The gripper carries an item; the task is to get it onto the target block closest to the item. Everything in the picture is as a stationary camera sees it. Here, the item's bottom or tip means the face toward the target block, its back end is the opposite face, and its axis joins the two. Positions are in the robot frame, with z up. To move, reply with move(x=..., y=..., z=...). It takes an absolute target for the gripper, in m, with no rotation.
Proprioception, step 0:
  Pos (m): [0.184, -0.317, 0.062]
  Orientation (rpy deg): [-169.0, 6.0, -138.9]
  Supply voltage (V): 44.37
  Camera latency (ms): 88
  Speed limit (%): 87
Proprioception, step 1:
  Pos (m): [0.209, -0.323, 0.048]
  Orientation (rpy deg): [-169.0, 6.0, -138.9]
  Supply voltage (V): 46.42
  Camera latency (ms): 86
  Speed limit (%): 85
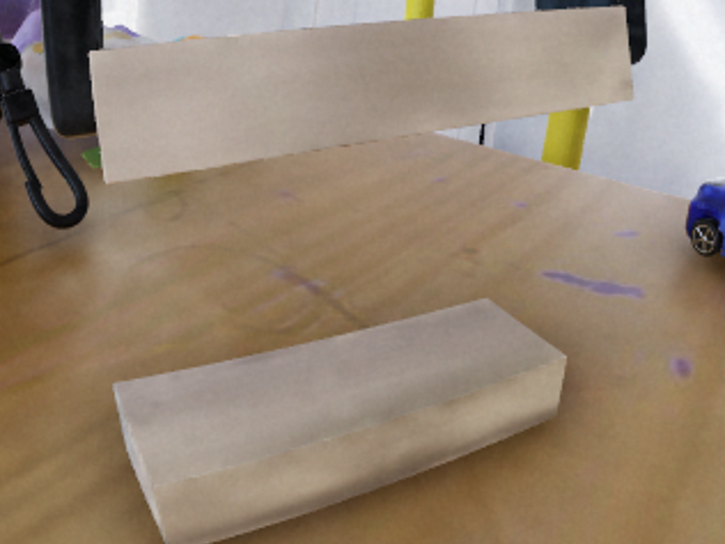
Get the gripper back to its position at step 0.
move(x=0.184, y=-0.317, z=0.062)
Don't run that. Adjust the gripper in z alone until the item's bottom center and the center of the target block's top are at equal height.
move(x=0.209, y=-0.323, z=0.006)
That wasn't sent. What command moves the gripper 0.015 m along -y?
move(x=0.209, y=-0.338, z=0.048)
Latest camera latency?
86 ms
